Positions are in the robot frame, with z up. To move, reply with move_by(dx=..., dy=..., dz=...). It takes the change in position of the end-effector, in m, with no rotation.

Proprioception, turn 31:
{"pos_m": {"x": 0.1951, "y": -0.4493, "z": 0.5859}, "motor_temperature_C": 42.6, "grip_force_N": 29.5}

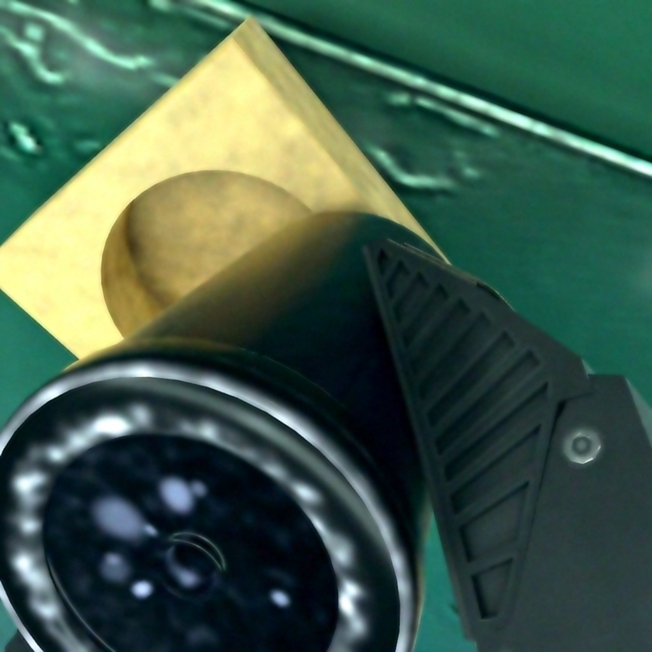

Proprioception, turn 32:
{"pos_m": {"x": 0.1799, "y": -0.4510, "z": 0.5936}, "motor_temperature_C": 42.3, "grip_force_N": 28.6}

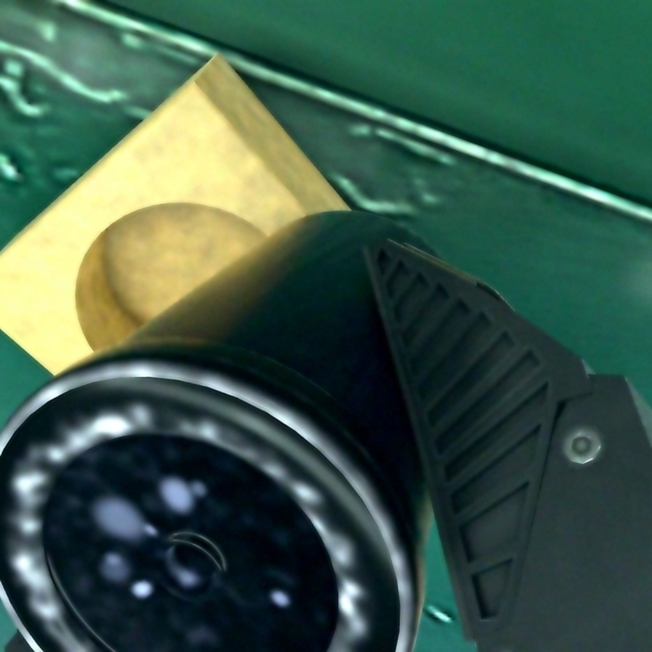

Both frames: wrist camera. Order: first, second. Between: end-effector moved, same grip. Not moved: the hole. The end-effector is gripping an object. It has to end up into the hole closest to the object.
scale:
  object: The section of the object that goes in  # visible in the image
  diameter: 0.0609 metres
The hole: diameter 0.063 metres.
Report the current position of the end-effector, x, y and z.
{"x": 0.1799, "y": -0.4510, "z": 0.5936}
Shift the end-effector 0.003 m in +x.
move_by(dx=0.0030, dy=0.0000, dz=0.0000)
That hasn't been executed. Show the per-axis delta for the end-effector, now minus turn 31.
{"x": -0.0152, "y": -0.0017, "z": 0.0077}
